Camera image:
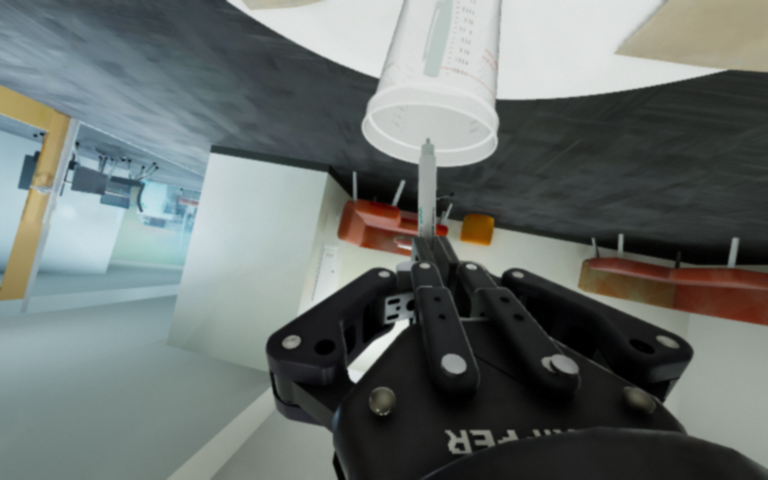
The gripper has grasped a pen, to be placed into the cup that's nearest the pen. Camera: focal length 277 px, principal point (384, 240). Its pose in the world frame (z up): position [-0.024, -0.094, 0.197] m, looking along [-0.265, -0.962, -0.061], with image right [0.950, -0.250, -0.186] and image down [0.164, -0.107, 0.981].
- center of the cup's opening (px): (426, 141)
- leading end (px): (427, 138)
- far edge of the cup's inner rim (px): (422, 164)
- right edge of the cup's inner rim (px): (491, 151)
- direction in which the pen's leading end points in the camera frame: [0.04, -0.98, 0.20]

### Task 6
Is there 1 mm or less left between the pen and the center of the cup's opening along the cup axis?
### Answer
yes
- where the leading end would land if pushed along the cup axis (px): (428, 137)

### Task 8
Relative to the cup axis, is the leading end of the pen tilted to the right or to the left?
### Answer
left

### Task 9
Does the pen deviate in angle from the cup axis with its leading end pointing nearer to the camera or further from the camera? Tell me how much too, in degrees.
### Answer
further, 7.4°

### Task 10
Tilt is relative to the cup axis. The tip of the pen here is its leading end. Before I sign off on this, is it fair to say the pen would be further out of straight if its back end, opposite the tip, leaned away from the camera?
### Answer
No

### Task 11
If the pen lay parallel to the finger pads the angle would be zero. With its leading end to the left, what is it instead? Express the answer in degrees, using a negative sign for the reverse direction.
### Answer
-1.9

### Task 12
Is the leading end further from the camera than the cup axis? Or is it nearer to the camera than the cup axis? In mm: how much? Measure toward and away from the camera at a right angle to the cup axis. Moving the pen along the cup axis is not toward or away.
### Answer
nearer, 7.4 mm

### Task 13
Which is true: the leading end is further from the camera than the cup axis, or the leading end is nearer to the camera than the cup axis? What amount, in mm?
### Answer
nearer, 7.4 mm

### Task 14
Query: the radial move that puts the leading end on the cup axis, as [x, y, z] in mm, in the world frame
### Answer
[-1.7, -7.2, 0.0]

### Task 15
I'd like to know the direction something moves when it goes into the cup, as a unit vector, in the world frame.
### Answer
[0.00, 0.00, -1.00]

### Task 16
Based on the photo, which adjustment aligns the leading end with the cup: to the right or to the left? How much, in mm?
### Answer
left, 0.3 mm

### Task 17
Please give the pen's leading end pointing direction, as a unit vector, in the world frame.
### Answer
[-0.17, -0.10, -0.98]
